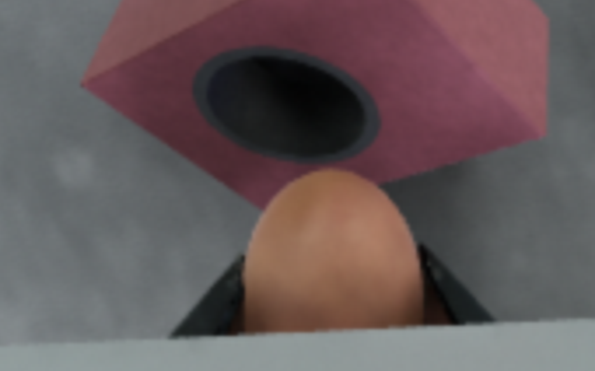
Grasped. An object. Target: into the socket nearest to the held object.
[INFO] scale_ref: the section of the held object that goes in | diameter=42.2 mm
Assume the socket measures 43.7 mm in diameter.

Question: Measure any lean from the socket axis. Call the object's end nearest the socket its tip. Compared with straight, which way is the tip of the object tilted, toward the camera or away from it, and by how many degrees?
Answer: Toward the camera, 11°

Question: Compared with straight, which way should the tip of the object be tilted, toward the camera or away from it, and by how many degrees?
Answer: Away from the camera, 11°
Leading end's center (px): (328, 173)
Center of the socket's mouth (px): (285, 110)
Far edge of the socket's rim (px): (277, 152)
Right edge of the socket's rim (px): (365, 129)
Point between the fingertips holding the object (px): (331, 268)
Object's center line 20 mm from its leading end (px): (331, 252)
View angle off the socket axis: 55°
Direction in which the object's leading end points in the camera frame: [-0.05, -0.89, 0.46]
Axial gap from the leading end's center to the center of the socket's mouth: 17.6 mm
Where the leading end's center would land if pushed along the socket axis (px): (341, 117)
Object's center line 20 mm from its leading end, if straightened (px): (313, 245)
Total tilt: 18°
